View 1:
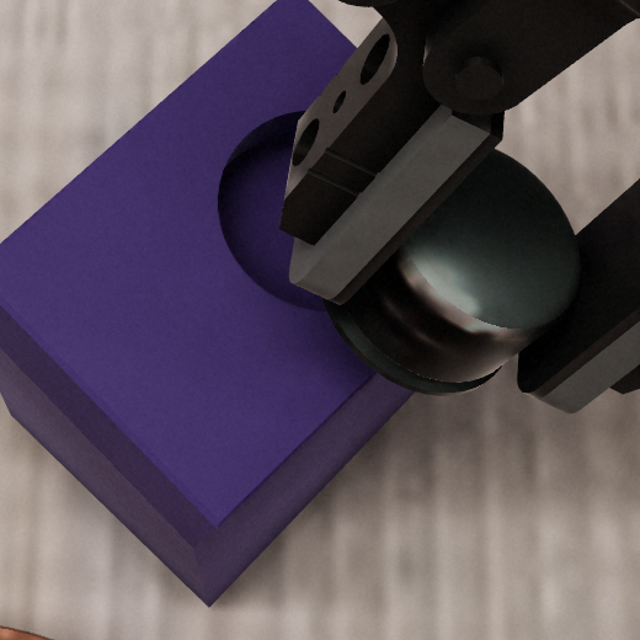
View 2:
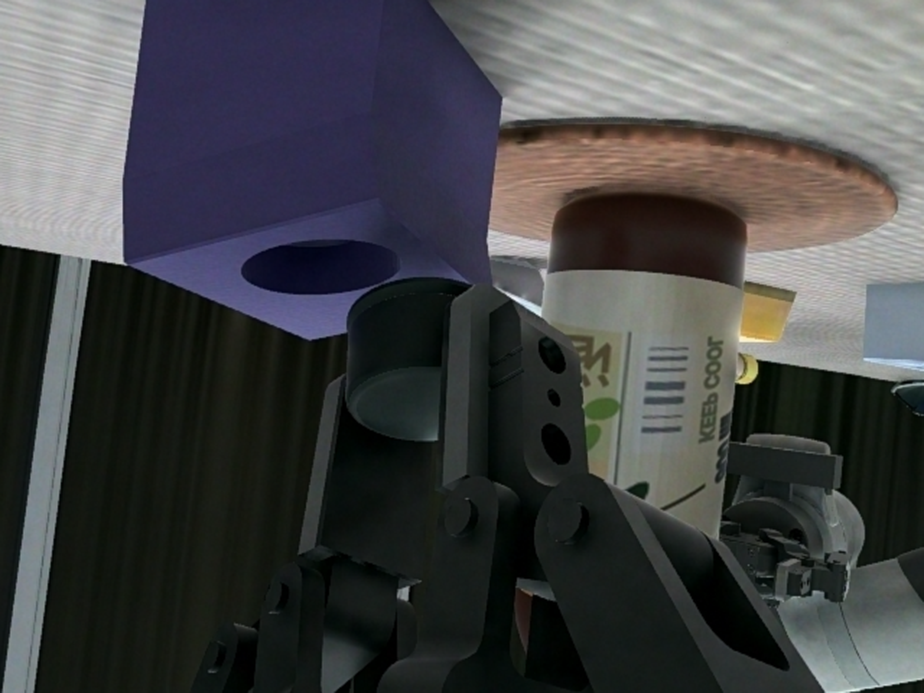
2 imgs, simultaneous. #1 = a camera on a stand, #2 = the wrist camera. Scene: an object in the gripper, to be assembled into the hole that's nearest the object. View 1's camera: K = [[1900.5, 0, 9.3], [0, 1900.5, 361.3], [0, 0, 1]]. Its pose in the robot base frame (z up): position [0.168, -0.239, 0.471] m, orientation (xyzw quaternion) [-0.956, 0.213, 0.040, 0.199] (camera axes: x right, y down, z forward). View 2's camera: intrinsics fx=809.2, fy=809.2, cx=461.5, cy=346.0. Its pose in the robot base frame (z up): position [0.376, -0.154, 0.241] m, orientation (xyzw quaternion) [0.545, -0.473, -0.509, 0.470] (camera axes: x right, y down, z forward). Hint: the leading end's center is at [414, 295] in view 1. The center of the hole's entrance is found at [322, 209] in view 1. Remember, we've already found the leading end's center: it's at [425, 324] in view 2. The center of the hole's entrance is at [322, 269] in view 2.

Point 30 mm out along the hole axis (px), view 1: [386, 129]
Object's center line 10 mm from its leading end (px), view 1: [456, 260]
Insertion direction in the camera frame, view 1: [-0.12, 0.26, 0.96]
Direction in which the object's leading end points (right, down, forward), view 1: [-0.36, 0.44, 0.82]
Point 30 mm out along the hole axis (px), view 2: [334, 423]
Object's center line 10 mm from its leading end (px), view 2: [426, 370]
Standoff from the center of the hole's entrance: 13.2 mm
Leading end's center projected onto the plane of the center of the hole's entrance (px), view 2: [419, 259]
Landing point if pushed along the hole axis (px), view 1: [384, 323]
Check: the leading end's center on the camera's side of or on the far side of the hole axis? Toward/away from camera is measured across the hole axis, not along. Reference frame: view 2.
Camera's side
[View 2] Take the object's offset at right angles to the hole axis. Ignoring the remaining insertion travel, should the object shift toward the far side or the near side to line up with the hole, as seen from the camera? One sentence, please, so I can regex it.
It should shift toward the far side.
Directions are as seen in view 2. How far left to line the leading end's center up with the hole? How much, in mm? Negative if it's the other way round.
18.5
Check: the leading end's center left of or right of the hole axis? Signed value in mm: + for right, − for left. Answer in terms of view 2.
18.5
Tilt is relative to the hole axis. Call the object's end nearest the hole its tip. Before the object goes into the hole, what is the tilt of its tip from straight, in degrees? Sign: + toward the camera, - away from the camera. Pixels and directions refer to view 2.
-18°
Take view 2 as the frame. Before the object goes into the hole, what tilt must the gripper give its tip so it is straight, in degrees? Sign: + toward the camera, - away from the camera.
+18°
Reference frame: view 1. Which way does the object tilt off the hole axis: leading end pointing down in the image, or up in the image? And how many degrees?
12 deg down
